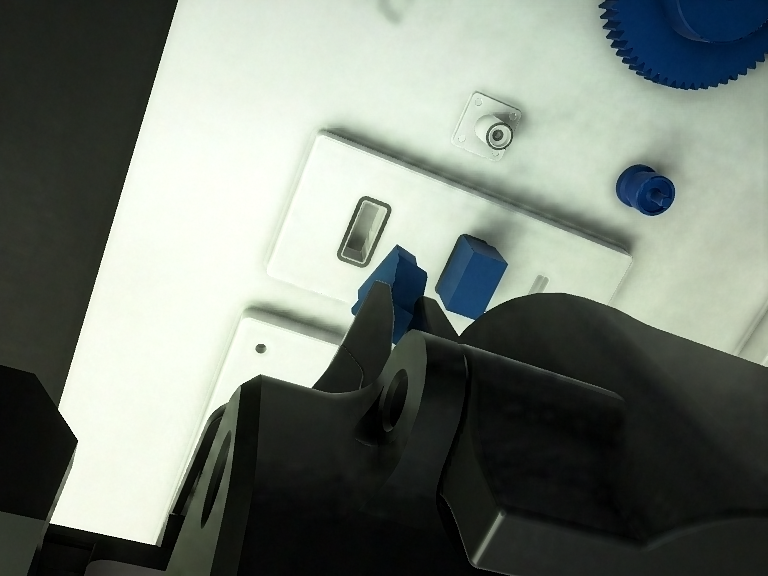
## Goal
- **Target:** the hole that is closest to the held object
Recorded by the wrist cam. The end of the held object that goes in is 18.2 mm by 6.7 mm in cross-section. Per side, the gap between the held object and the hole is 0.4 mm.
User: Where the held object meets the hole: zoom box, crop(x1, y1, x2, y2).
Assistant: crop(290, 160, 480, 350)
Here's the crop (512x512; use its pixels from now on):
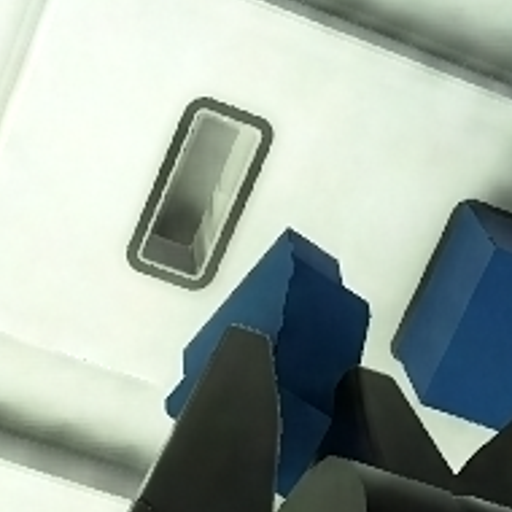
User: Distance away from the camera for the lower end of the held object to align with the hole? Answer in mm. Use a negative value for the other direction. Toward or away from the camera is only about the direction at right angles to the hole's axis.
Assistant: -2
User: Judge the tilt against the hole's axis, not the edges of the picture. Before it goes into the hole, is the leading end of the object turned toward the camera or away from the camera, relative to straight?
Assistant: toward
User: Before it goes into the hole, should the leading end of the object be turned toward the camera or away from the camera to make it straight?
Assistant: away
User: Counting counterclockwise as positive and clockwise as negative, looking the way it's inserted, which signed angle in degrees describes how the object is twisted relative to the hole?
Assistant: -14°
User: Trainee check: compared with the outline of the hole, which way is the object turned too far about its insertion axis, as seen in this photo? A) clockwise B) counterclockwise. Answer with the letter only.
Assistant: A
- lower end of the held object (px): (259, 306)
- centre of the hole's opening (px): (199, 195)
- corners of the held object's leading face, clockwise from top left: (288, 226), (339, 260), (232, 383), (181, 351)
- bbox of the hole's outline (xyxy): [140, 111, 259, 277]
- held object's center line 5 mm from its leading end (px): (262, 329)
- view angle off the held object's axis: 29°
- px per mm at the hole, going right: 8.3
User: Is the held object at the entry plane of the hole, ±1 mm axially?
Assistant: no
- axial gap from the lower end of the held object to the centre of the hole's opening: 34 mm
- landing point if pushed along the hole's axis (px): (227, 204)
